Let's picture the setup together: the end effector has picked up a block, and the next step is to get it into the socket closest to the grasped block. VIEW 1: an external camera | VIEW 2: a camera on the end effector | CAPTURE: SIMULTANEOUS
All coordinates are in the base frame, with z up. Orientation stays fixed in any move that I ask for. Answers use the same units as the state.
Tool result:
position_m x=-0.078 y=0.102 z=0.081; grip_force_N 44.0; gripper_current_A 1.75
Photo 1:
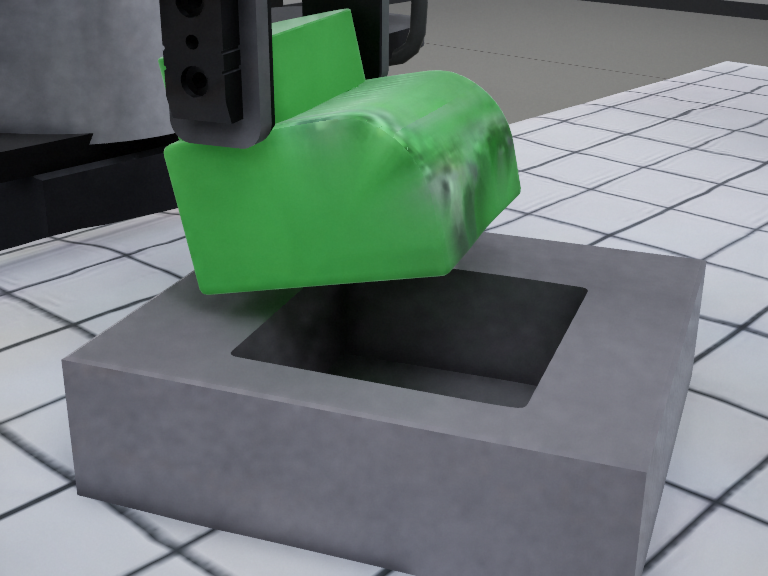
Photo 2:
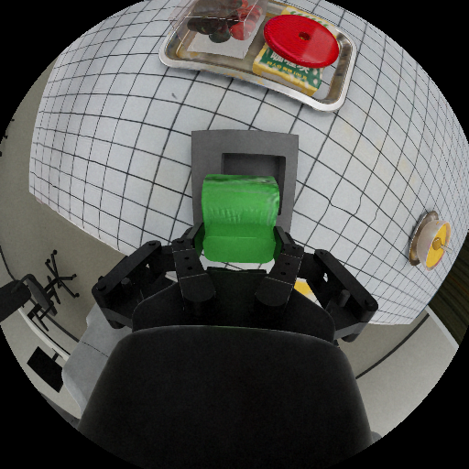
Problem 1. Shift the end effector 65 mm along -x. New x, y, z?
x=-0.143 y=0.102 z=0.081
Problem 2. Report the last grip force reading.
44.0 N
